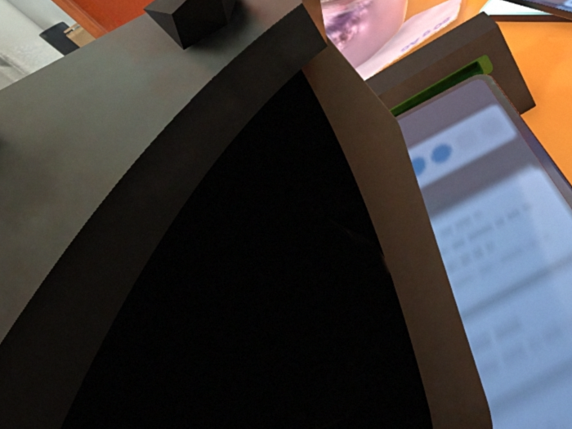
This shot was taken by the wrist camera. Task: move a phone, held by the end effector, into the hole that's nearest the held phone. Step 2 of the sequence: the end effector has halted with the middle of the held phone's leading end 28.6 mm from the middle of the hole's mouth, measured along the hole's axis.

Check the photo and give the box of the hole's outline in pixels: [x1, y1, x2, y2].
[369, 60, 485, 135]
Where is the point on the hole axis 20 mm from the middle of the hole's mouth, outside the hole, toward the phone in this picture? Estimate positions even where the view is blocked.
(436, 119)
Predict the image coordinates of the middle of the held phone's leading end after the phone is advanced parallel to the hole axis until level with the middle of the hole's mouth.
(415, 77)
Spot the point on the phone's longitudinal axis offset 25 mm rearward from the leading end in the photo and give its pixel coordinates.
(438, 142)
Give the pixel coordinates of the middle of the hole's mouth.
(428, 98)
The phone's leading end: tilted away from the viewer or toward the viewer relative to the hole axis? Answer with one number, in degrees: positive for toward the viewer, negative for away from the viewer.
0
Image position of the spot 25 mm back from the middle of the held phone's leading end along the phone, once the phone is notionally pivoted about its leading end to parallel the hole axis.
(438, 142)
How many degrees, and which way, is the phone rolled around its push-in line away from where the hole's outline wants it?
2° clockwise.
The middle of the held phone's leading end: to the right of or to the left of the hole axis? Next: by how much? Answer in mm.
2.7 mm left
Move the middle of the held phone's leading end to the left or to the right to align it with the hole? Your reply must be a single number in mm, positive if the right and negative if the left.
+2.7
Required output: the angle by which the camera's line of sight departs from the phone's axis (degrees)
37
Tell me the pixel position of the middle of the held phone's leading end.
(426, 108)
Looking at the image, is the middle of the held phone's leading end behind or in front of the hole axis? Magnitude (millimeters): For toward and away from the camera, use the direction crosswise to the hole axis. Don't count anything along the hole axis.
15.8 mm in front
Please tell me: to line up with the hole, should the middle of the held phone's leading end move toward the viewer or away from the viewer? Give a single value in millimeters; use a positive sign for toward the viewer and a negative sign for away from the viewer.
-15.8
